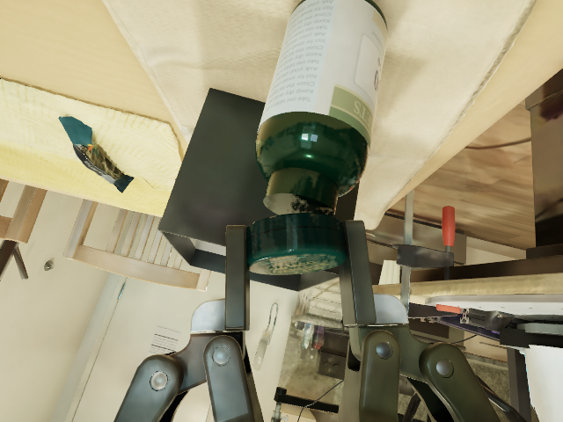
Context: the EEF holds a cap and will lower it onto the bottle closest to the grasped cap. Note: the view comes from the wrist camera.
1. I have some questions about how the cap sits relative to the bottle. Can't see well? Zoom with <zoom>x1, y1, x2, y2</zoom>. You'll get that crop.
<zoom>200, 160, 360, 320</zoom>
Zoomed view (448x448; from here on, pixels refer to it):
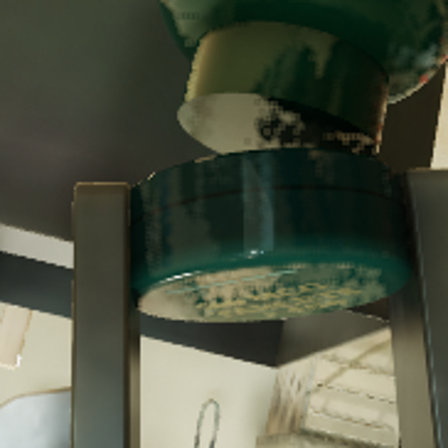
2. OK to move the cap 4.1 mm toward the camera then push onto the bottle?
Not yet. That move goes the wrong way. Swing the cap's back end 17° left, pivoting on its leading end. Move the cap 4.1 mm away from the camera. Then push it straight on.
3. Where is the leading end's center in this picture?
x=261, y=197
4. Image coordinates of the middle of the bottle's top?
x=276, y=137
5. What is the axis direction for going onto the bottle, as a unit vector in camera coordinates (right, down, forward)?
[0.22, -0.92, 0.33]
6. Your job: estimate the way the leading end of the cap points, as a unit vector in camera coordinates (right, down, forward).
[-0.07, -0.93, 0.36]
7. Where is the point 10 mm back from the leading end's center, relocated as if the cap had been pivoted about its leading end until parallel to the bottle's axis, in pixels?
x=246, y=265
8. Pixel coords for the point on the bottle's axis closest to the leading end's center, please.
x=261, y=205
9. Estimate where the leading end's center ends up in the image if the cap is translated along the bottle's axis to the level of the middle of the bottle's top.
x=276, y=127
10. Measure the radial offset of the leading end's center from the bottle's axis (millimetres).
4.1
